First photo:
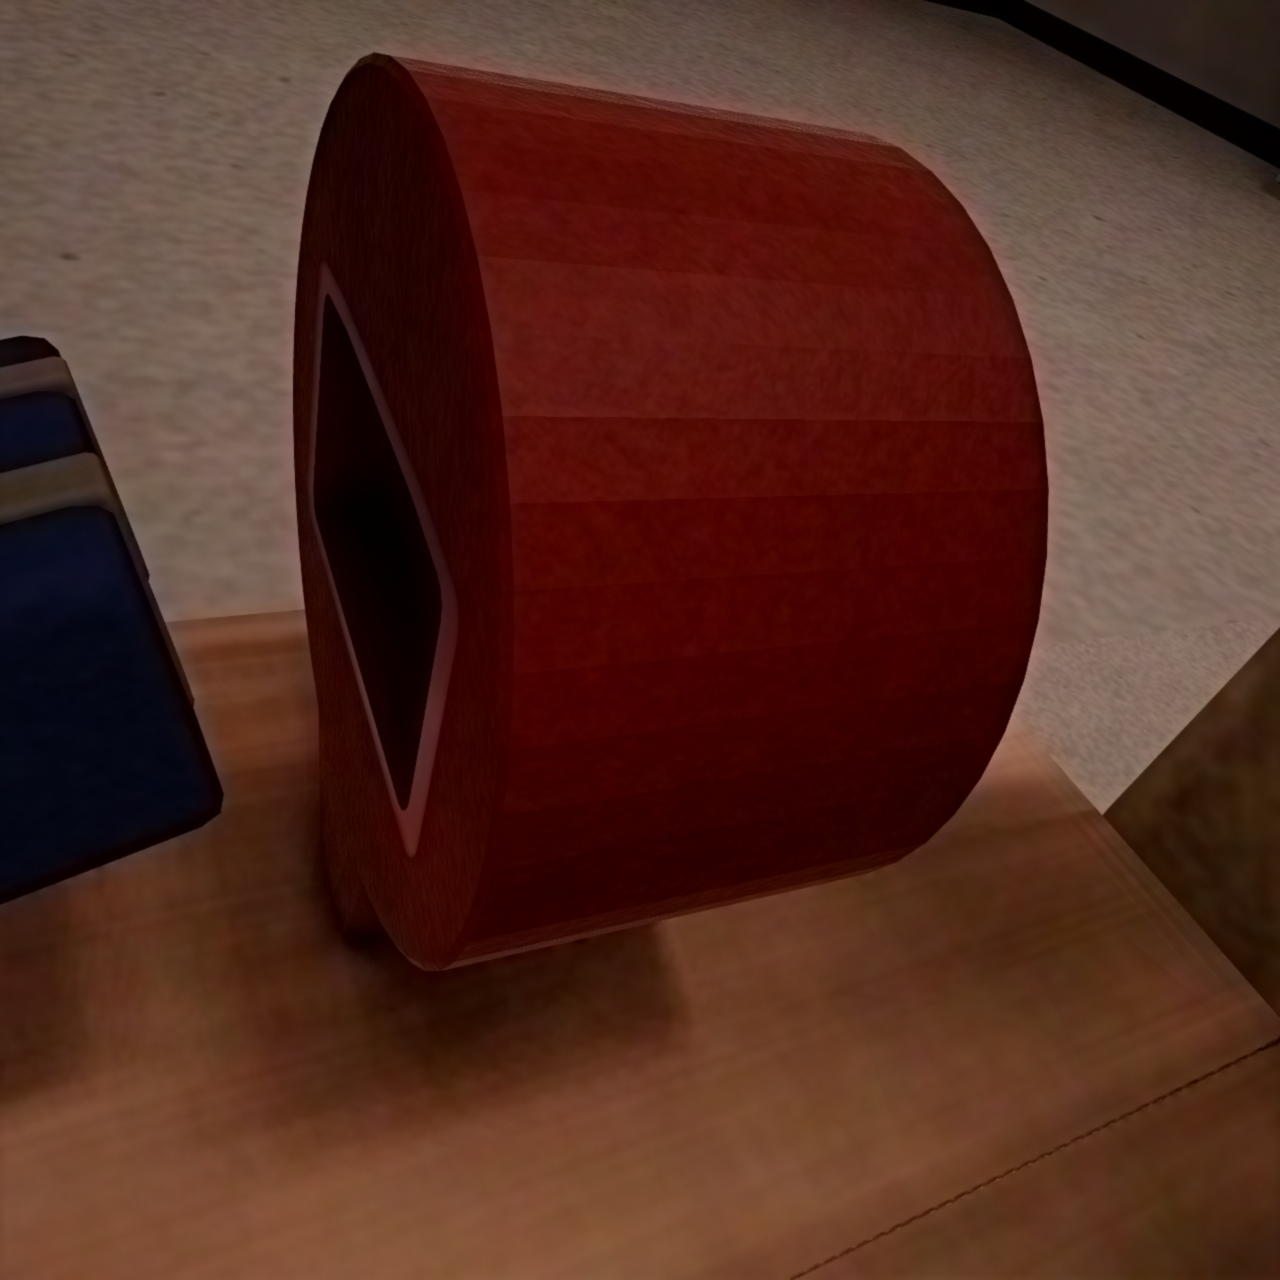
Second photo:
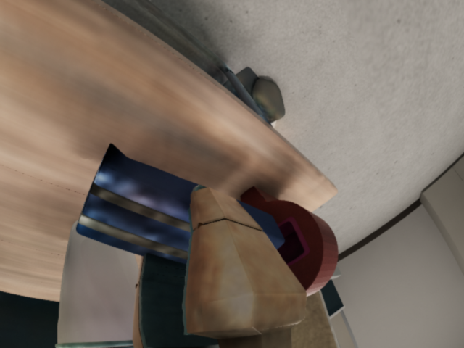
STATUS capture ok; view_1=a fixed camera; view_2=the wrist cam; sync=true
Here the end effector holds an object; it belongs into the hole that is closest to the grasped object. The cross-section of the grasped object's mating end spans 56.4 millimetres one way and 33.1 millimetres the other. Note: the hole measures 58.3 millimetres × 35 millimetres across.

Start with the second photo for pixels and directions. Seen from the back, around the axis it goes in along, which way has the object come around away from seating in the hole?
Counterclockwise

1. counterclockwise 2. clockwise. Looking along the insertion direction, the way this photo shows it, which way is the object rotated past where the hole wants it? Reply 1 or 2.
1

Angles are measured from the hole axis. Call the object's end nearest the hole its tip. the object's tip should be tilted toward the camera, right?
no

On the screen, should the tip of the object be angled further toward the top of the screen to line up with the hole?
Yes
